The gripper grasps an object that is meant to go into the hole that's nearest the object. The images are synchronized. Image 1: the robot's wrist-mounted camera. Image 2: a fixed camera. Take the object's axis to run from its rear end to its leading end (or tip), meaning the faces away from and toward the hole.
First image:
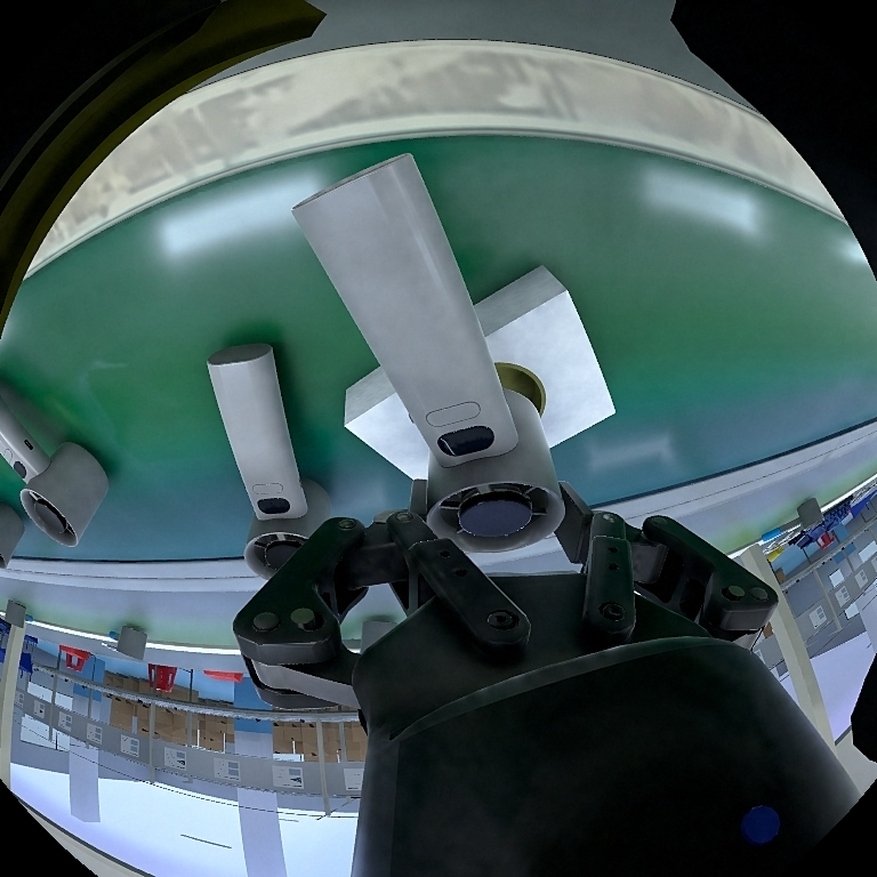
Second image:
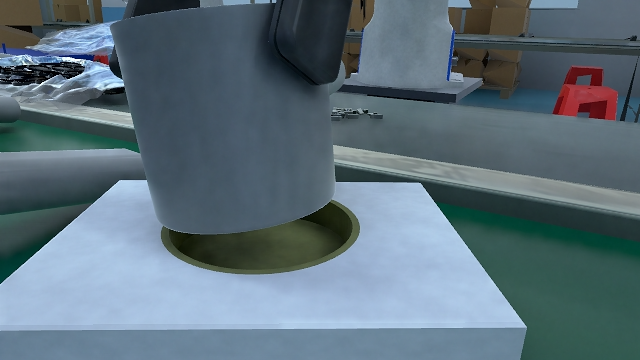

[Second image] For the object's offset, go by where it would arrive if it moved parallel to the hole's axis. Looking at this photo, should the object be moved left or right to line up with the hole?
It should be moved right.
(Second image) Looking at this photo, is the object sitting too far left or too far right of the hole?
It's sitting too far left.
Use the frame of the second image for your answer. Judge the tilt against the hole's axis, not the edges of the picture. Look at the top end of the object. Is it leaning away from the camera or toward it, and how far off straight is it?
Away from the camera, 5 degrees
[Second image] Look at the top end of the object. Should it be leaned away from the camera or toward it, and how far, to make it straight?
Toward the camera, 5 degrees
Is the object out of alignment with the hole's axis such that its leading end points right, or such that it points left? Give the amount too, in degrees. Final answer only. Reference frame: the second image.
Right, 6°
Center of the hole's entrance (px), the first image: [488, 412]
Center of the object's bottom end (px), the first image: [485, 428]
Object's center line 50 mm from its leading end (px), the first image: [495, 515]
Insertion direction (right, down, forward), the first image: [-0.14, -0.72, 0.68]
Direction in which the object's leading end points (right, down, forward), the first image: [0.00, -0.73, 0.68]
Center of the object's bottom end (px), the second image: [248, 200]
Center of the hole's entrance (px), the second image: [263, 222]
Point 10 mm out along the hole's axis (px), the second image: [262, 193]
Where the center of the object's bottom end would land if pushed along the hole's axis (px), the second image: [249, 223]
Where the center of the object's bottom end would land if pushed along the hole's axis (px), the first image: [481, 417]
